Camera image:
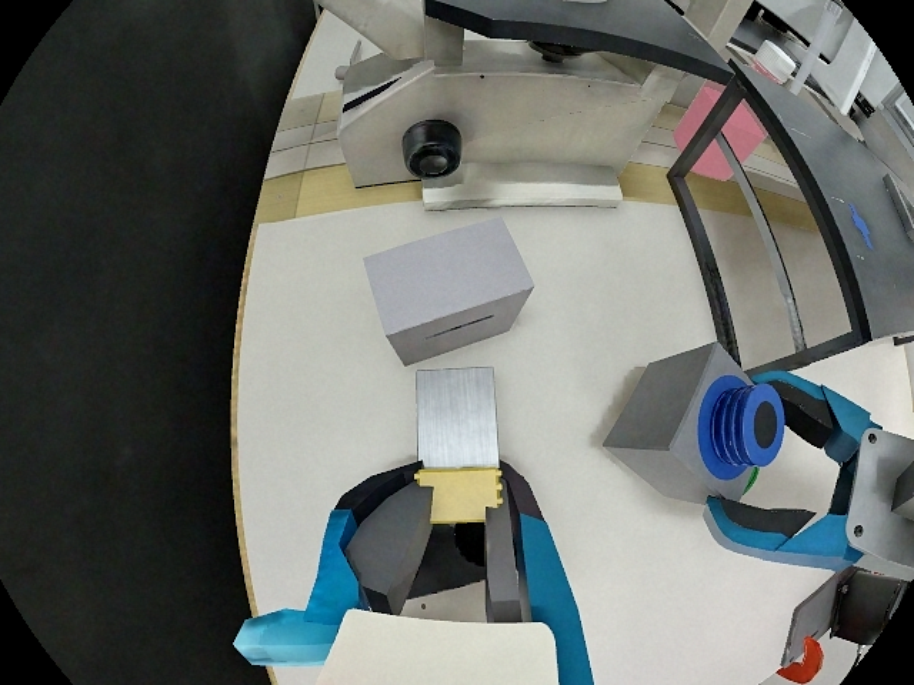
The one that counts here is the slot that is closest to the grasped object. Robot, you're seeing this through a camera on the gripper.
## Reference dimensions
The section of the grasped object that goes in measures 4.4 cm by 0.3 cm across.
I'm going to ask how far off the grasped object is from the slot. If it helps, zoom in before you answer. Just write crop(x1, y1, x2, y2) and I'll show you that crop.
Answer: crop(290, 270, 650, 630)
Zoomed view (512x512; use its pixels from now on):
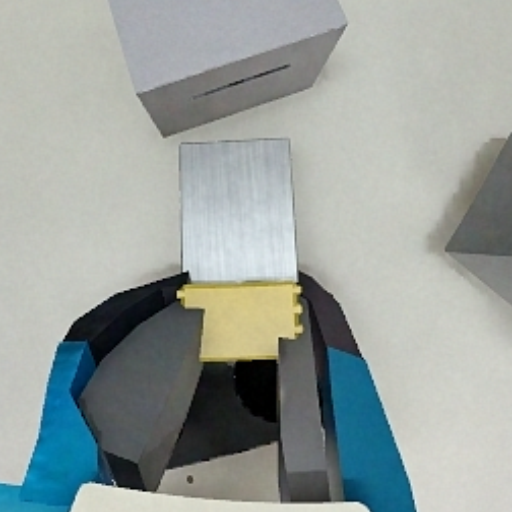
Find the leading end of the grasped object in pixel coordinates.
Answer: (234,140)
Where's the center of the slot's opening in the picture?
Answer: (239,82)
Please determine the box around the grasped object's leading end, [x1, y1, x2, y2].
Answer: [181, 136, 287, 144]
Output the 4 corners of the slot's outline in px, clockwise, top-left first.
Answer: (186,98), (292,63), (290,66), (187,101)
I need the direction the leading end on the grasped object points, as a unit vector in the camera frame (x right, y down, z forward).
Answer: [-0.04, -0.94, 0.35]
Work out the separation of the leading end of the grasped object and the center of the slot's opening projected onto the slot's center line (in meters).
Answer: 0.0227 m
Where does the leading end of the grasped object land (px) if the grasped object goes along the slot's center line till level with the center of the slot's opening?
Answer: (215,89)
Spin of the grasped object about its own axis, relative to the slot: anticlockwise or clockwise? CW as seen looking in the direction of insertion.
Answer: Anticlockwise
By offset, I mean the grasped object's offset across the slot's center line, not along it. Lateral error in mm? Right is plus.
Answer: -10.3 mm
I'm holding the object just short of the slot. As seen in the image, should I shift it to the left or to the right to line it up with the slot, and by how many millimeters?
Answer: To the right, 10.3 mm
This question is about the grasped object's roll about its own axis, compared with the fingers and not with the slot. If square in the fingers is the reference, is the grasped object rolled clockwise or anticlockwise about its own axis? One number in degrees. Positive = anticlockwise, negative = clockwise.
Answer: 0
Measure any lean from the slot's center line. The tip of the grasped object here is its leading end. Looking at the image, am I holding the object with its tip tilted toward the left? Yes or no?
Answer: No
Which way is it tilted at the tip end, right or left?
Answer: right
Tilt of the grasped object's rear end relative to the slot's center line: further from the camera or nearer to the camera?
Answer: Nearer
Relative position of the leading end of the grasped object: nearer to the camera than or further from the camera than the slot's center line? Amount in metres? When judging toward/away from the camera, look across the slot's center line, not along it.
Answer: Can't tell exactly from this view: somewhere between 0.0090 m nearer and 0.0050 m further. I'd look again from closer, or from another side.
